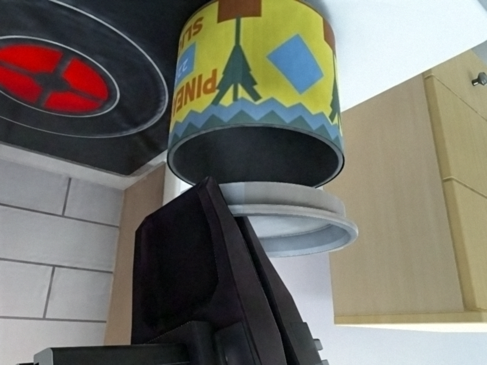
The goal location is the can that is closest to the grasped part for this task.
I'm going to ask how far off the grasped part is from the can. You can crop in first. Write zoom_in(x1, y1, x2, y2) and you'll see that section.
zoom_in(70, 40, 350, 320)
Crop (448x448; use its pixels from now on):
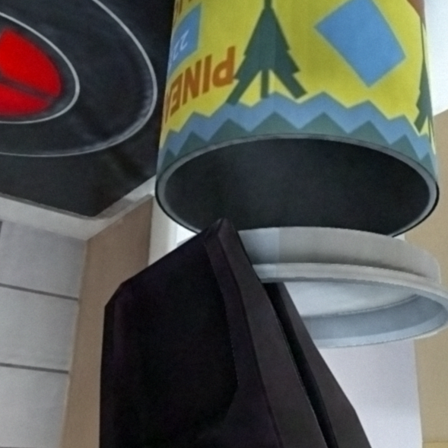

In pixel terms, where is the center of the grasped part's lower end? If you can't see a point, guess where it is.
(298, 275)

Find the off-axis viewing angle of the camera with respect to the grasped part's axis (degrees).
73

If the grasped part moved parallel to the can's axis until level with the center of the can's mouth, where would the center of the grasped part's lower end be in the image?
(299, 199)

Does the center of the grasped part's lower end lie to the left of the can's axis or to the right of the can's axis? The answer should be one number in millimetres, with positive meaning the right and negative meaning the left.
0.7

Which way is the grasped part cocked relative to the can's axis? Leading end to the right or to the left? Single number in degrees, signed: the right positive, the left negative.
-1

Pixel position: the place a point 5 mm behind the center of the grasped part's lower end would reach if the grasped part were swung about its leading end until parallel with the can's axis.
(297, 298)

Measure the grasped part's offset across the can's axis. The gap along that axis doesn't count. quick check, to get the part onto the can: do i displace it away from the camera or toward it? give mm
away from the camera, 2.8 mm

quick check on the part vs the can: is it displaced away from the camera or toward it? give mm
toward the camera, 2.8 mm

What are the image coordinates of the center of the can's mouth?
(295, 204)

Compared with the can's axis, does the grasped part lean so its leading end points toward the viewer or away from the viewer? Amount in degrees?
1° toward

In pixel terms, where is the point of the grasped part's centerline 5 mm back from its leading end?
(298, 298)

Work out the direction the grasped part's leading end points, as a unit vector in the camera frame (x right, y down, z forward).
[0.01, -0.93, 0.36]

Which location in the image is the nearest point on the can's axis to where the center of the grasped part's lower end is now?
(294, 279)

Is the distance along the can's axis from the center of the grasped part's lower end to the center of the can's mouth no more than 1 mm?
no

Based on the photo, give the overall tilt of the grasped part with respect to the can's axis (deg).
1
